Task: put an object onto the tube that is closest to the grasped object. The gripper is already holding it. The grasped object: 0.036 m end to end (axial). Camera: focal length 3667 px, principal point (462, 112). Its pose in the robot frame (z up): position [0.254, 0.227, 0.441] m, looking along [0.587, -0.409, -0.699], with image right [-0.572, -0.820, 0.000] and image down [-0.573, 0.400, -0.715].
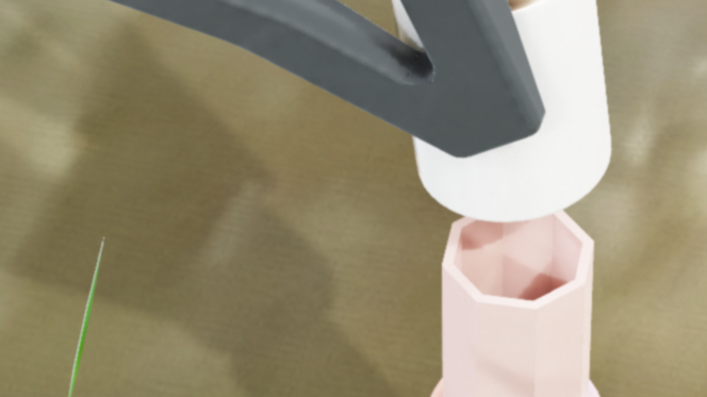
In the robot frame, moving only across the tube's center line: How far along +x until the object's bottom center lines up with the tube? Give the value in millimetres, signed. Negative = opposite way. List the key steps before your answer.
Move right ≈ 0.7 mm, along [-0.59, -0.81, 0.00]
Move to the far side ≈ -5.7 mm, along [0.81, -0.59, 0.00]
x: 0.7 × -0.59 + -5.7 × 0.81 = -5.0 mm
Answer: -5.0
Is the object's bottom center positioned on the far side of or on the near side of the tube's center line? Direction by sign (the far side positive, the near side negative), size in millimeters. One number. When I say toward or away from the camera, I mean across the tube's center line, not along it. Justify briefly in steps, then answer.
Bottom at (514, 157), tube at (518, 253)
Gap along the axis ≈ 12.5 mm
Pushed straight on, it lands at (513, 223)
Its miss has a component of 30.3 px to the far side
Scale that way ≈ 5.36 px/mm
Offset = 30.3 / 5.36 = 5.7 mm
Answer: +5.7
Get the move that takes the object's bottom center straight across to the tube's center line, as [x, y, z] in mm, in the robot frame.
[-5.0, 2.8, 0.0]
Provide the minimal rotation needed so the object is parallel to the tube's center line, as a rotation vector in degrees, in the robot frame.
[3, -6, 0]
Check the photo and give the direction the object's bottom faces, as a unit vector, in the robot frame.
[-0.10, -0.06, -0.99]
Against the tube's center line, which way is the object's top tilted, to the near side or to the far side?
Far side
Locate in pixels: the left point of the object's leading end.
(417, 164)
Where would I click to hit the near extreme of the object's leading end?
(513, 224)
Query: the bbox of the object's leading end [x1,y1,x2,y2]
[417, 93, 611, 224]
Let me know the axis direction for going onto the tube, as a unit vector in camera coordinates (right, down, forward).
[0.00, 0.72, 0.70]
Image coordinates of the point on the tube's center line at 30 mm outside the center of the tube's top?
(520, 92)
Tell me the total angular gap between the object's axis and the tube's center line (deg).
7°
